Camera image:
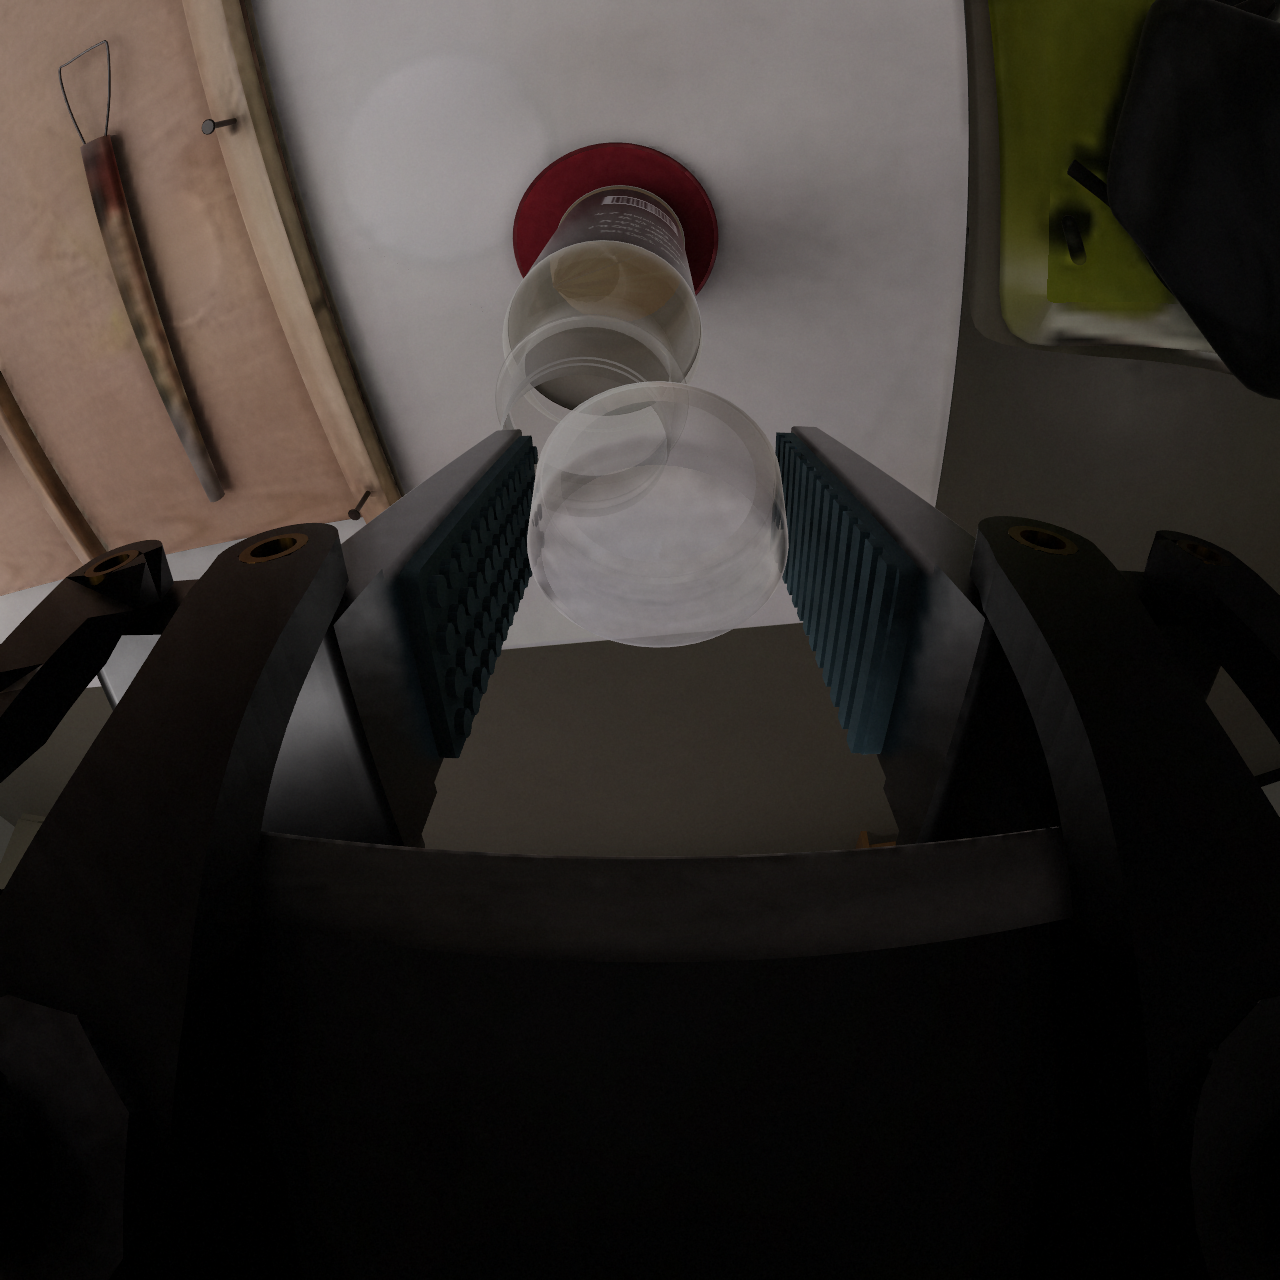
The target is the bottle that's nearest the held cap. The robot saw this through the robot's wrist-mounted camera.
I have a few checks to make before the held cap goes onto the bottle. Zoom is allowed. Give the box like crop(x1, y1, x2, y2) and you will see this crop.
crop(250, 250, 850, 850)
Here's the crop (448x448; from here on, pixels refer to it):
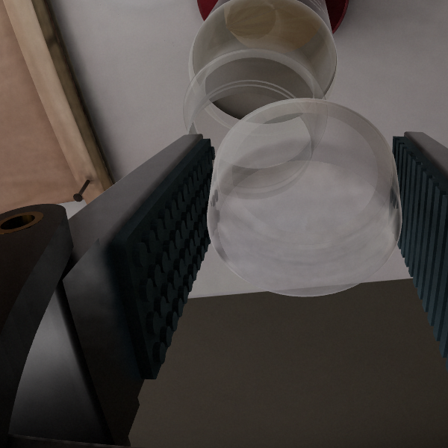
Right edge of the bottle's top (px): [314, 148]
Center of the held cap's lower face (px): [304, 177]
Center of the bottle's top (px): [250, 144]

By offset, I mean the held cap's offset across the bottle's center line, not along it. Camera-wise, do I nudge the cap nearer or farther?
farther

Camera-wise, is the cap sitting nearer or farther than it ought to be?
nearer

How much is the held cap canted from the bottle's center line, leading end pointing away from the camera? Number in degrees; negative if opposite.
0.0
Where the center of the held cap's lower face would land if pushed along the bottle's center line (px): [304, 143]
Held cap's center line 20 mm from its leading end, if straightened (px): [305, 233]
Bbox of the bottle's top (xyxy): [186, 86, 313, 194]
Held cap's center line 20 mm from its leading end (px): [304, 233]
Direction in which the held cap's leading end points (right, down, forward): [0.03, -0.74, 0.67]
